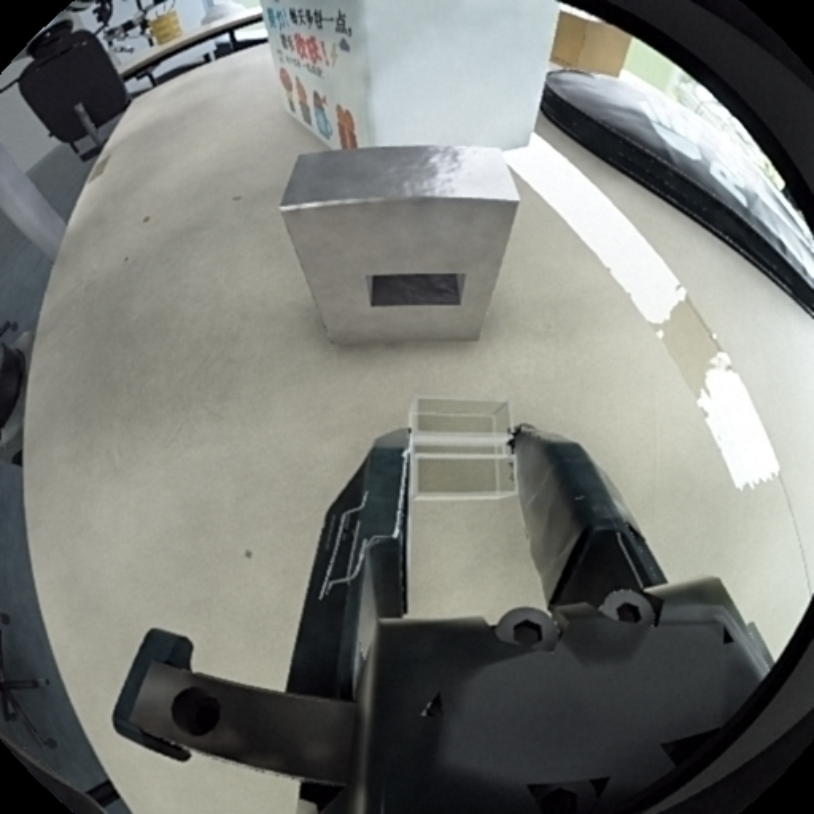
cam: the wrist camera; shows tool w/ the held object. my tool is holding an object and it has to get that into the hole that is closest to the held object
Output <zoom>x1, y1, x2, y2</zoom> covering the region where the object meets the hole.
<zoom>270, 220, 670, 620</zoom>
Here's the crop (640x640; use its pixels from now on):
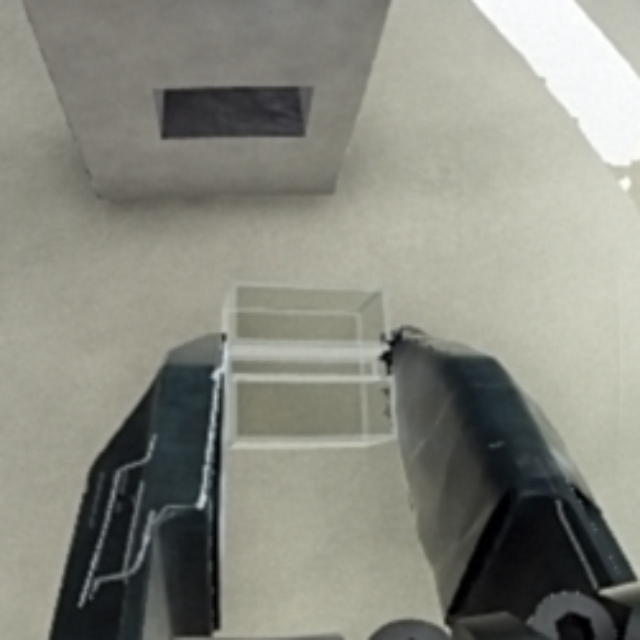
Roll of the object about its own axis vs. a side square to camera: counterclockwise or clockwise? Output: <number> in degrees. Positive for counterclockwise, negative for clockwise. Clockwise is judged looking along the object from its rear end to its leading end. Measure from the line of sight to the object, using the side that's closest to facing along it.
-14
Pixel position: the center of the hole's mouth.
[233, 113]
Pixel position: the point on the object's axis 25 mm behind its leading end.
[305, 429]
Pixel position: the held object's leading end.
[301, 297]
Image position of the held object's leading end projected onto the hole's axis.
[238, 276]
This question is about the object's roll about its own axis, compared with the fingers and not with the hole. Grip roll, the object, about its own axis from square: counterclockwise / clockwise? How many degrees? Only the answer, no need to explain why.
Clockwise, 6°
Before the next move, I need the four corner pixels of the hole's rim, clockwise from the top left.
[152, 89], [314, 86], [304, 137], [161, 139]
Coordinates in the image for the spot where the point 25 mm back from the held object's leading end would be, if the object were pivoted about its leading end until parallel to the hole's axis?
[308, 429]
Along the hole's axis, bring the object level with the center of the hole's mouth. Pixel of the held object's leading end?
[289, 144]
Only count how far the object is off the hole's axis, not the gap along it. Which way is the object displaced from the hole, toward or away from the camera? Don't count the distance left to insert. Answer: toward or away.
away
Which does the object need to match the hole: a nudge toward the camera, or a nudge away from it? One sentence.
It needs a nudge toward the camera.
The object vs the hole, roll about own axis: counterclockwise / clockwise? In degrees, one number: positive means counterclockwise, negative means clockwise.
-6
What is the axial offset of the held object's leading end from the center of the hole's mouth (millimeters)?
35.2 mm
